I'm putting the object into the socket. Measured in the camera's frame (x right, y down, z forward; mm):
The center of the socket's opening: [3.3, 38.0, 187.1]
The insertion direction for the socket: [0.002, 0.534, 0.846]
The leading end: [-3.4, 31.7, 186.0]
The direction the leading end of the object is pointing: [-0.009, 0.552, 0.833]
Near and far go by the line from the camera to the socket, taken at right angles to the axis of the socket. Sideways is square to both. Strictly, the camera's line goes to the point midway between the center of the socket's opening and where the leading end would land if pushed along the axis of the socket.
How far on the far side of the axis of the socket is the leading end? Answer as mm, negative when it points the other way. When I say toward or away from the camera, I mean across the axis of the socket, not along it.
5
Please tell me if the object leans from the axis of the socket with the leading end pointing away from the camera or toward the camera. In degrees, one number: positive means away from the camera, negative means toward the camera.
-1
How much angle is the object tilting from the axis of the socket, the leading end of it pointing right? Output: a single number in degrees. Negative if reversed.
-1
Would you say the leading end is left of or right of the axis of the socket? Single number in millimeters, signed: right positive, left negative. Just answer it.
-7
